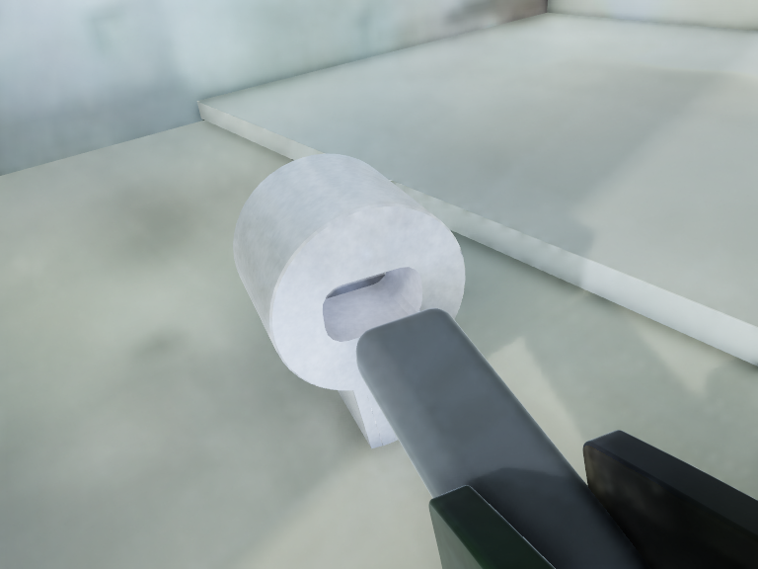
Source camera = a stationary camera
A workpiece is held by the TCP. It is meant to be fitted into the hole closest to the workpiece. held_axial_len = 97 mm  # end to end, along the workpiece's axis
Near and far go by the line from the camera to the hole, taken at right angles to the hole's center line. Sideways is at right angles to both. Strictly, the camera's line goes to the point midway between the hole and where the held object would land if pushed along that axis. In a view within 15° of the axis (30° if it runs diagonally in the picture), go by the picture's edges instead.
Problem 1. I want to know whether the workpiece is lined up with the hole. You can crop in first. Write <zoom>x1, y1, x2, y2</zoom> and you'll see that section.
<zoom>190, 99, 660, 569</zoom>
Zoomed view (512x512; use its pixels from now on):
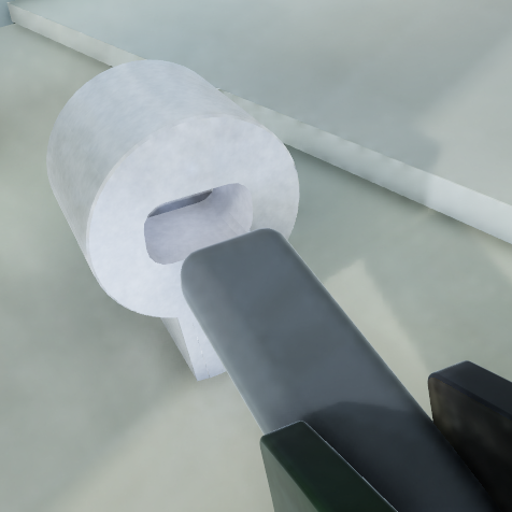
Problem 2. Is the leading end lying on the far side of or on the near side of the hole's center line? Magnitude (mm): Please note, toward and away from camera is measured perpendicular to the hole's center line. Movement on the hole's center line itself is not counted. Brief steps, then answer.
Leading end at [224, 253], hole at [200, 224]
Gap along the axis ≈ 11.1 mm
Pushed straight in, it lands at [204, 227]
Its miss has a component of 5.4 px to the far side
Scale that way ≈ 3.48 px/mm
Offset = 5.4 / 3.48 = 1.6 mm
So: far side, 1.6 mm
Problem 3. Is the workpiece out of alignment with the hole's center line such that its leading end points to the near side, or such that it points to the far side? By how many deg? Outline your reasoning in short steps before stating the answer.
Leading end at [224, 253]
50 mm back along its center line: [362, 452]
If it were straight, that would be at [362, 422]
The difference has a component of 28.0 px to the far side
At about 3.45 px/mm, that's 28.0 / 3.45 = 8.1 mm
Its back end leans asin(8.1 / 50) = 9° that way, so its leading end points to the near side
So: near side, 9°
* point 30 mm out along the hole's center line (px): [262, 301]
